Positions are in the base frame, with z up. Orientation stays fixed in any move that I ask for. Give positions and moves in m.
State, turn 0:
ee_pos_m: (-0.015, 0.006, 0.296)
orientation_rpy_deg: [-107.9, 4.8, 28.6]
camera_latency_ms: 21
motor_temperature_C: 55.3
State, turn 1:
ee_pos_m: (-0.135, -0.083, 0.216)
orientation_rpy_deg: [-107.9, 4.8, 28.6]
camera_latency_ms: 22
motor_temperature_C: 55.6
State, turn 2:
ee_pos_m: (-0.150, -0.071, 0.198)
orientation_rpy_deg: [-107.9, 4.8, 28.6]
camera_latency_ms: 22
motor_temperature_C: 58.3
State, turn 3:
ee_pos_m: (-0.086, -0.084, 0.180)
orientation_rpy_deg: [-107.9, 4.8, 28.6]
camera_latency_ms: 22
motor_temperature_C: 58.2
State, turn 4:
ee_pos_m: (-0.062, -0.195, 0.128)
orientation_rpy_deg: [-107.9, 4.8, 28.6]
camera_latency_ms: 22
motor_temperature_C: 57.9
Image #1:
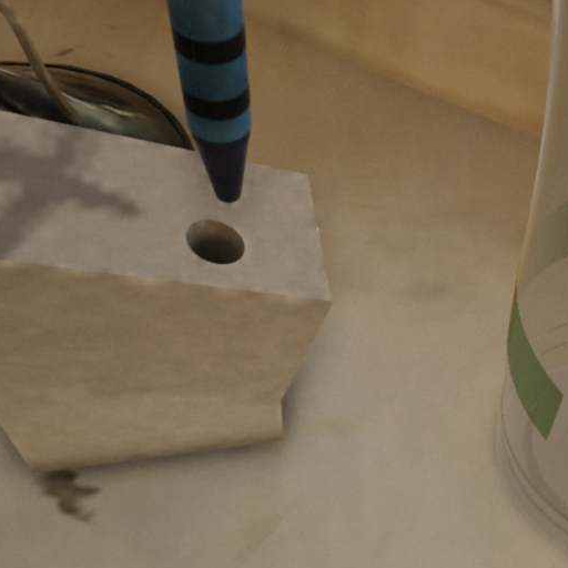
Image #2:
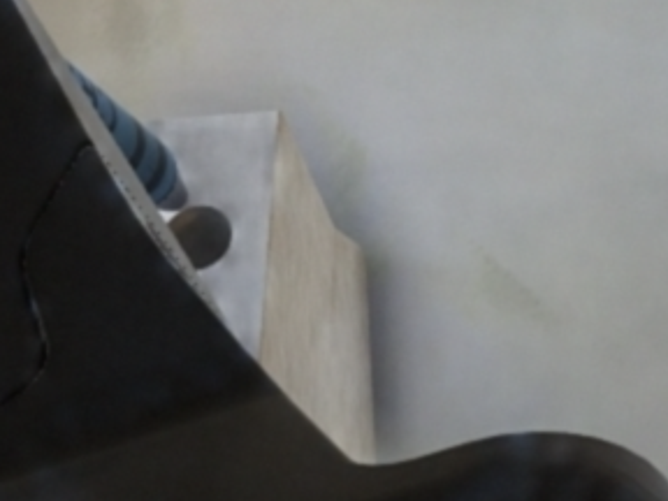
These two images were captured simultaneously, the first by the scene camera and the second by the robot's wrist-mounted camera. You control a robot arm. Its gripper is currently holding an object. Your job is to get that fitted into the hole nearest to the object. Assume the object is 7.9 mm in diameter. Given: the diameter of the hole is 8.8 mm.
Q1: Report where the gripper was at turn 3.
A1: (-0.086, -0.084, 0.180)
